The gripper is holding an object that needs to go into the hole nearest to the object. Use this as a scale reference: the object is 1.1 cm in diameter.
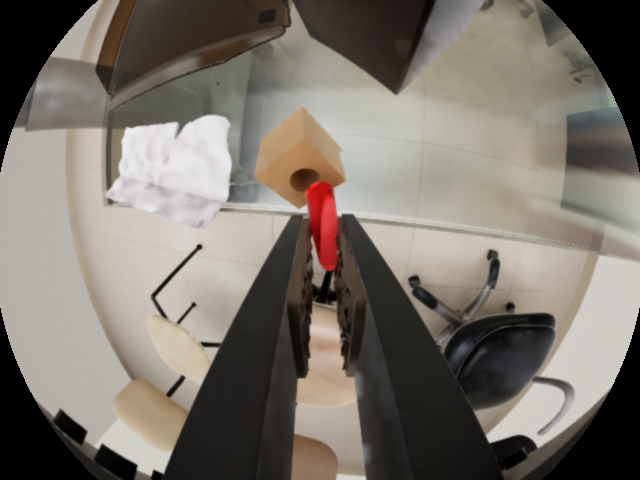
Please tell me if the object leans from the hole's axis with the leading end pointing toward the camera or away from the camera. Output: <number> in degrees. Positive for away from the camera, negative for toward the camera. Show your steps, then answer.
Leading end at x=319, y=192
30 mm back along its center line: x=328, y=261
If it were straight, that would be at x=327, y=262
The difference has a component of 0.7 px toward the camera
At about 1.56 px/mm, that's 0.7 / 1.56 = 0.4 mm
Its rear end leans asin(0.4 / 30) = 1° that way, so its leading end points away from the camera
Answer: 1
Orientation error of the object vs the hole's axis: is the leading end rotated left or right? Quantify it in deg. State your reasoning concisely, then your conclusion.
Leading end at x=319, y=192
30 mm back along its center line: x=328, y=261
If it were straight, that would be at x=327, y=262
The difference has a component of 0.9 px right
At about 3.31 px/mm, that's 0.9 / 3.31 = 0.3 mm
Its rear end leans asin(0.3 / 30) = 1° that way, so its leading end points left
Answer: left, 1°
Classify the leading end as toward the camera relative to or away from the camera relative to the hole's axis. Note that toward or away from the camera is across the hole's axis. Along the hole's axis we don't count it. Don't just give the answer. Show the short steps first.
Leading end at x=319, y=192, hole at x=305, y=180
Gap along the axis ≈ 5.3 mm
Pushed straight in, it lands at x=318, y=183
Its miss has a component of 4.1 px away from the camera
Scale that way ≈ 1.89 px/mm
Offset = 4.1 / 1.89 = 2.2 mm
Answer: away
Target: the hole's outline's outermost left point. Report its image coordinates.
x=289, y=182
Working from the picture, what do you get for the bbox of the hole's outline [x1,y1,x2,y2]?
[289, 168, 321, 192]
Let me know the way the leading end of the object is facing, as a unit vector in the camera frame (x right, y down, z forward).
[-0.09, -0.82, 0.57]
